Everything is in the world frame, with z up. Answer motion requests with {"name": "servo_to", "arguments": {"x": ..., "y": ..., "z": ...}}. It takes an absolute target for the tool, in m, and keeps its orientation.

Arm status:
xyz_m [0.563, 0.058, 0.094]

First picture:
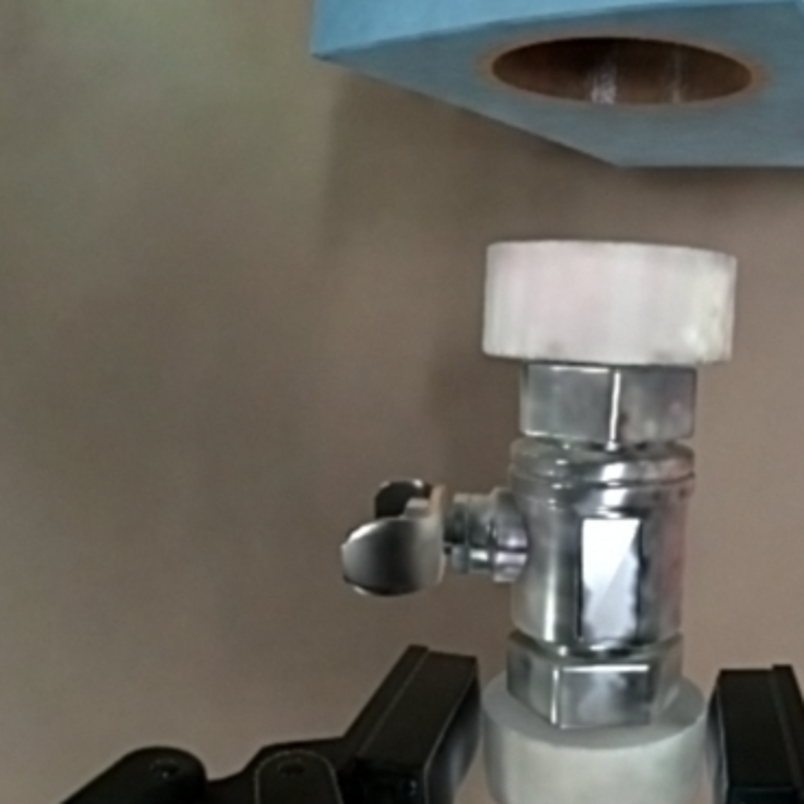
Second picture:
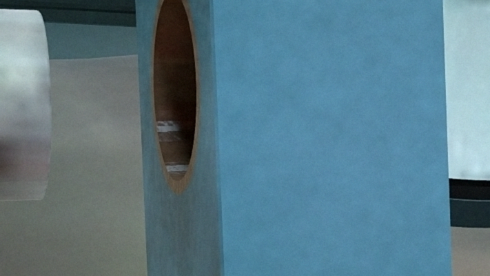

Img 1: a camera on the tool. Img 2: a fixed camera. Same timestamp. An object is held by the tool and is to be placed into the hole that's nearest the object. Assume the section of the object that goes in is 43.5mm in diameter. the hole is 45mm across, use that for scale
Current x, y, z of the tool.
[0.563, 0.058, 0.094]
